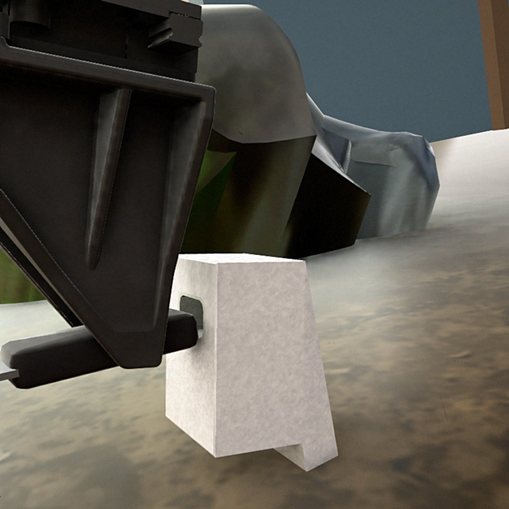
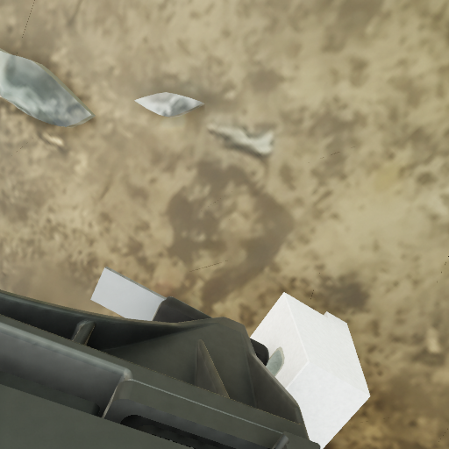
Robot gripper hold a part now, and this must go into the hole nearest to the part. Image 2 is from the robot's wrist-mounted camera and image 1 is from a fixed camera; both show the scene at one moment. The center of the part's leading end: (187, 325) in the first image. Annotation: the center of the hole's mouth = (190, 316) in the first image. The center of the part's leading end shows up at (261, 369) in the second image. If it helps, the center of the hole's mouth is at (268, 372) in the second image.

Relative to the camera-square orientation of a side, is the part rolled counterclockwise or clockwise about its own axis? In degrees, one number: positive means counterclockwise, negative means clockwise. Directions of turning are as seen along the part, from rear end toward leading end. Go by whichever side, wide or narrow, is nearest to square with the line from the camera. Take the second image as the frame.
-32
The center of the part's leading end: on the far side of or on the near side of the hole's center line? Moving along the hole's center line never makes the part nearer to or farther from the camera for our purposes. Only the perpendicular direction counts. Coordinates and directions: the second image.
Far side
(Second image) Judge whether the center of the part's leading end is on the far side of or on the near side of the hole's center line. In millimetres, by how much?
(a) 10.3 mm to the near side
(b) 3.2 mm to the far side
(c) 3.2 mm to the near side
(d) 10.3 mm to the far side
b
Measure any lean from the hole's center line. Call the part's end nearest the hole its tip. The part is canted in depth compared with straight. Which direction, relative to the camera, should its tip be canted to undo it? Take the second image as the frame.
Away from the camera
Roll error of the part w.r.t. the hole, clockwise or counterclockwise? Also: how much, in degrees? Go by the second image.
1° clockwise
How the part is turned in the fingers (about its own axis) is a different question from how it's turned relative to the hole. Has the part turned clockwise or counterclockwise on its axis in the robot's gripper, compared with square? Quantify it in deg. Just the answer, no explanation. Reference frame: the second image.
1° counterclockwise
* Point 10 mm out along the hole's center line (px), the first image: (161, 317)
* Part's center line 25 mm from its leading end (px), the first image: (113, 342)
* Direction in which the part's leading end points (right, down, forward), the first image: [0.84, -0.15, 0.53]
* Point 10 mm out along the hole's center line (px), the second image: (249, 362)
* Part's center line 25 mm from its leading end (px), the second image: (214, 344)
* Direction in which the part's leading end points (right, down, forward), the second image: [0.88, 0.47, -0.01]
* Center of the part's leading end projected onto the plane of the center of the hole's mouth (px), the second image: (265, 371)
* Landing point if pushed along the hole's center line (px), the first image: (192, 325)
